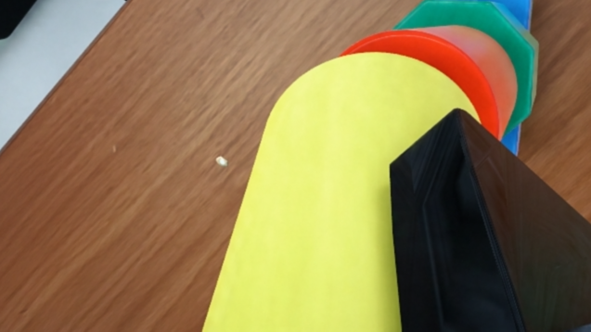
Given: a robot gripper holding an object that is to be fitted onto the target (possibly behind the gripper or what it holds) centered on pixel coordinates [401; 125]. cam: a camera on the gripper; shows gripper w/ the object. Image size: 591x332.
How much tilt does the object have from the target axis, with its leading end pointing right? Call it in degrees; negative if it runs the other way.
-14
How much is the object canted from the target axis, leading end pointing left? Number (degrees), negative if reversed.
14
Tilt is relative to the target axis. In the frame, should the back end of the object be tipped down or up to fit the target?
up
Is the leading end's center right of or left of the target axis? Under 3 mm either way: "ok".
ok
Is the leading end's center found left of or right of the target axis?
left
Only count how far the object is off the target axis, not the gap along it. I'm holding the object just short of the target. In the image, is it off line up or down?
down
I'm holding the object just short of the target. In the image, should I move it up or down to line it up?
up
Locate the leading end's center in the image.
(374, 152)
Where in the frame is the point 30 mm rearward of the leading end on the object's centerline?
(377, 308)
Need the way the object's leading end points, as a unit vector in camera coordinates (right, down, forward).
[-0.04, -0.38, 0.93]
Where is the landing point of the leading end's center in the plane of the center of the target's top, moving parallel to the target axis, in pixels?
(396, 135)
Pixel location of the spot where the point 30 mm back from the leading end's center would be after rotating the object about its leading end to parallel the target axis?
(295, 213)
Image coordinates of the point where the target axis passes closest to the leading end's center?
(379, 141)
